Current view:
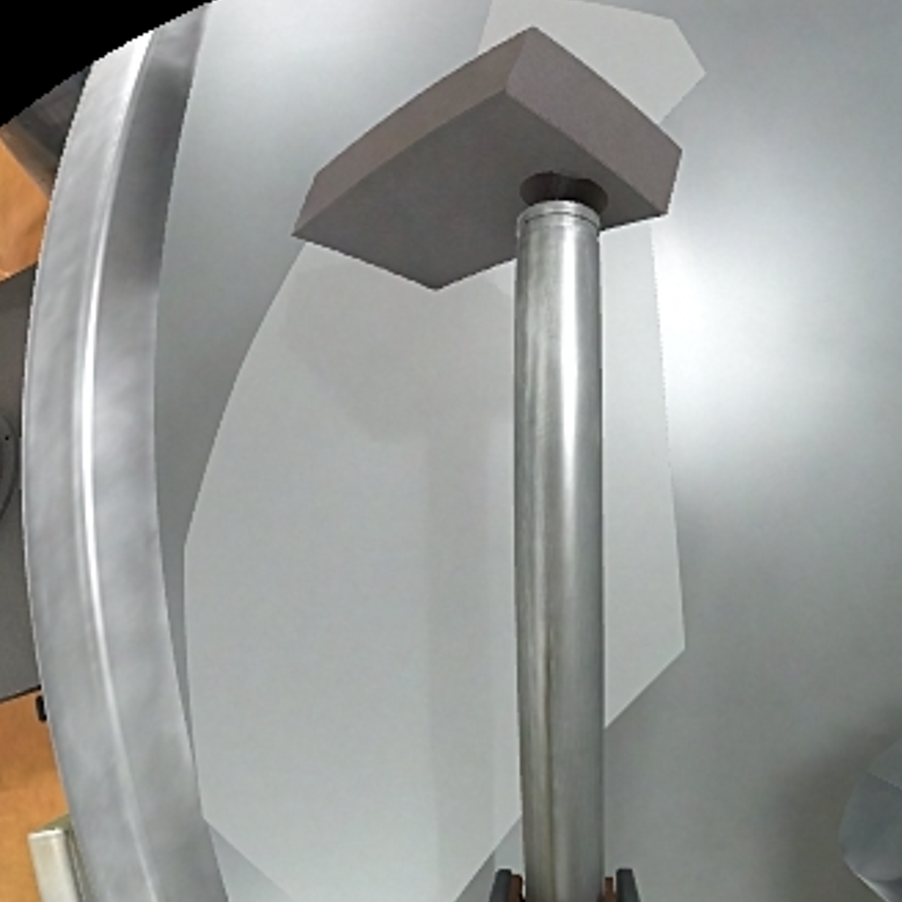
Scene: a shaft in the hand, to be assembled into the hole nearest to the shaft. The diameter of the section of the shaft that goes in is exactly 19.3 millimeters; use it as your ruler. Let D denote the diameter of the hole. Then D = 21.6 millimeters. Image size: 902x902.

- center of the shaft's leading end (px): (558, 219)
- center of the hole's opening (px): (563, 196)
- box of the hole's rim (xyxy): [519, 171, 608, 219]
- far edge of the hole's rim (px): (557, 217)
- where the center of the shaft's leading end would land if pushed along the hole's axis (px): (566, 193)
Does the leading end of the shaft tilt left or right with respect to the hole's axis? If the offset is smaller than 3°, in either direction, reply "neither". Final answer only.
left
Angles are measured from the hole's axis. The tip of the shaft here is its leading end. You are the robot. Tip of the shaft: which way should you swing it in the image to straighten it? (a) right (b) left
a
